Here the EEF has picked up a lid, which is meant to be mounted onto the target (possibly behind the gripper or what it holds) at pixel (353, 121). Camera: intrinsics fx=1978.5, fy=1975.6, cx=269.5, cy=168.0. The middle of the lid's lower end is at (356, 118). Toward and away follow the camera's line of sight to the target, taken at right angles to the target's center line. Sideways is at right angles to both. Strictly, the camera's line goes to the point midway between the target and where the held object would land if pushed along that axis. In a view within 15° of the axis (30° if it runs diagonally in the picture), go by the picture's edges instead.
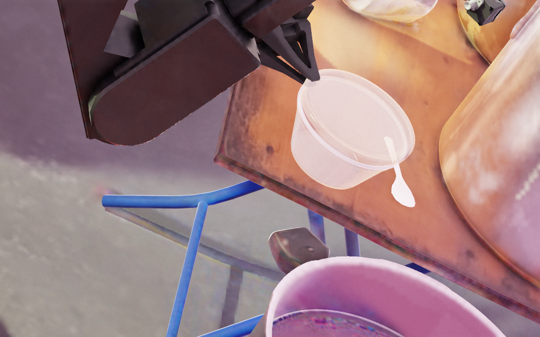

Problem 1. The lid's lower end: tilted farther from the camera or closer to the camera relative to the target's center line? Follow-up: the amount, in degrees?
0°
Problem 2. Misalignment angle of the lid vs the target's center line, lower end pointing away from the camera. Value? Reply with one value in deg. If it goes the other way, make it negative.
0
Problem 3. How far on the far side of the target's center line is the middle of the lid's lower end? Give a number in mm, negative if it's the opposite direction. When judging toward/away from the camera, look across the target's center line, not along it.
2.2
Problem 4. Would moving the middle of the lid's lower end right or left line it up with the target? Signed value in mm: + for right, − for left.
-1.1
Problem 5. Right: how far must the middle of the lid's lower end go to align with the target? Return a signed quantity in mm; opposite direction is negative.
-1.1
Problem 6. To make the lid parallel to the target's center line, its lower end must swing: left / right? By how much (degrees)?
1° left
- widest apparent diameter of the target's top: 125 px
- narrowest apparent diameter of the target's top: 69 px
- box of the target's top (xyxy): [298, 75, 407, 167]
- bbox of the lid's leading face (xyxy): [300, 73, 411, 166]
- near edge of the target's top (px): (332, 149)
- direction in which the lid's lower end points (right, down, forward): [-0.46, 0.67, 0.58]
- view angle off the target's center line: 56°
